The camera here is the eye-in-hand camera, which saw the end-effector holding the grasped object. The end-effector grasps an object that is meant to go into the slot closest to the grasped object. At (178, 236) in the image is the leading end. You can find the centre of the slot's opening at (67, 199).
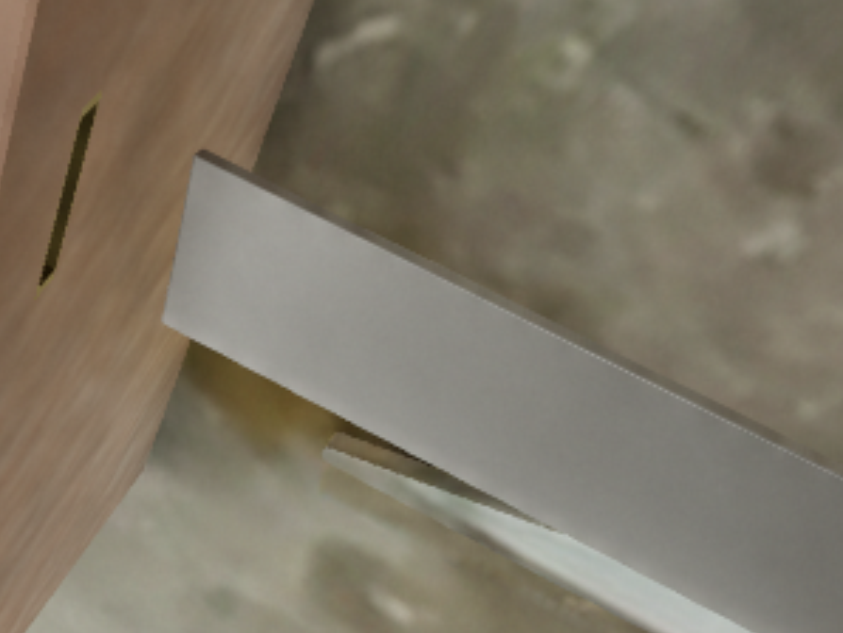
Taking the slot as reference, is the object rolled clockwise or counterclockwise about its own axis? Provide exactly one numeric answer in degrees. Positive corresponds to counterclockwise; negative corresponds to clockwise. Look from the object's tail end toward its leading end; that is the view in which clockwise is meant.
-4

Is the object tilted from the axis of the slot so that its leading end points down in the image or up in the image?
Down

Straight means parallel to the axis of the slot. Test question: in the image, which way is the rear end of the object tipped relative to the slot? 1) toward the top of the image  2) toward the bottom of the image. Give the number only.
1

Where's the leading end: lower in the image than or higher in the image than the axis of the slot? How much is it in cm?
0.2 cm higher

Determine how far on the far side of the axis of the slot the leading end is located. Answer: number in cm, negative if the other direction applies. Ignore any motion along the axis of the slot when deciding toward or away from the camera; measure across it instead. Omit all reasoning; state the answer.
0.5

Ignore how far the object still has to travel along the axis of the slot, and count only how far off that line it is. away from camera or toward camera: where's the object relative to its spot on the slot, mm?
away from camera, 5 mm

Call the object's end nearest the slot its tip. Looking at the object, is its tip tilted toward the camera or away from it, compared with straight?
away

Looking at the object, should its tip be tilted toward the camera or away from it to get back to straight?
toward

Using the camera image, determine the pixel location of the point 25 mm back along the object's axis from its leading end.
(445, 378)

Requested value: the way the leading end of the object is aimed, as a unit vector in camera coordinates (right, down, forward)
[-0.88, -0.43, 0.20]

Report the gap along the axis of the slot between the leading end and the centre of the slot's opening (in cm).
0.8

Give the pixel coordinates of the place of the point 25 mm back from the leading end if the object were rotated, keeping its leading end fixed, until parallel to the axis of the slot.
(443, 387)

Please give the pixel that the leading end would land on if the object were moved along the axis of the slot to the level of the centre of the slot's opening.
(94, 188)

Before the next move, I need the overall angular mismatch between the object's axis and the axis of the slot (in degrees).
7
